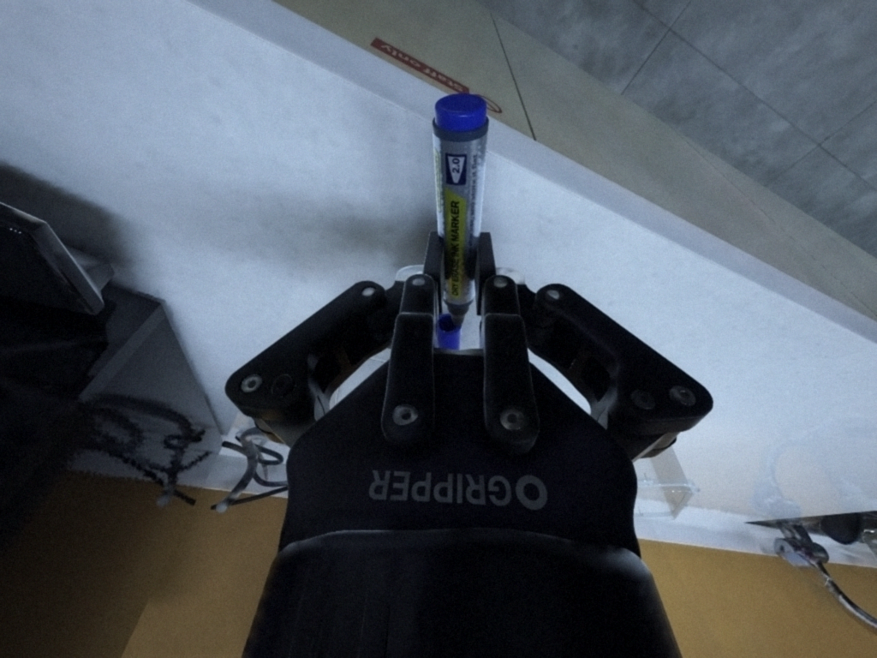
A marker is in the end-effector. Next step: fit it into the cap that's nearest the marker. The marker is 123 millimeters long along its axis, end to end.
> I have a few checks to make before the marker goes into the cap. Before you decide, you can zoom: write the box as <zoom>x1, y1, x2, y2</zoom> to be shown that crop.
<zoom>400, 290, 500, 390</zoom>
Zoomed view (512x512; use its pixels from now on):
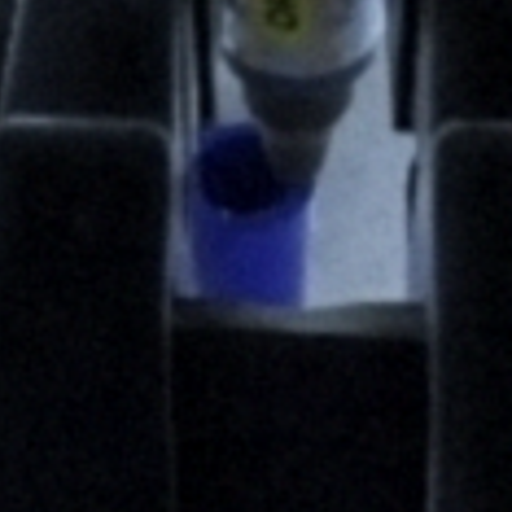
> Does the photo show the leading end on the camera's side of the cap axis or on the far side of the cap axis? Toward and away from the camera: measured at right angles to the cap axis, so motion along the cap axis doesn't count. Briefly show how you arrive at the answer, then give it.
Leading end at (296, 192), cap at (245, 174)
Gap along the axis ≈ 5.9 mm
Pushed straight in, it lands at (295, 221)
Its miss has a component of 46.9 px towards the camera
Scale that way ≈ 6.02 px/mm
Offset = 46.9 / 6.02 = 7.8 mm
=> Camera's side
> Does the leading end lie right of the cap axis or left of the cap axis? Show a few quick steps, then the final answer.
Leading end at (296, 192), cap at (245, 174)
Gap along the axis ≈ 5.9 mm
Pushed straight in, it lands at (295, 221)
Its miss has a component of 49.8 px right
Scale that way ≈ 7.72 px/mm
Offset = 49.8 / 7.72 = 6.5 mm
=> Right
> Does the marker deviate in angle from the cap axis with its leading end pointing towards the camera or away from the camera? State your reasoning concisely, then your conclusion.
Leading end at (296, 192)
30 mm back along its center line: (298, 36)
If it were straight, that would be at (299, 22)
The difference has a component of 13.2 px towards the camera
At about 6.5 px/mm, that's 13.2 / 6.5 = 2.0 mm
Its rear end leans asin(2.0 / 30) = 4° that way, so its leading end points away from the camera
=> Away
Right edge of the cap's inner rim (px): (298, 174)
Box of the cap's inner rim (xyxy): [194, 135, 298, 214]
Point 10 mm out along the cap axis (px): (244, 124)
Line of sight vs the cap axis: 39°
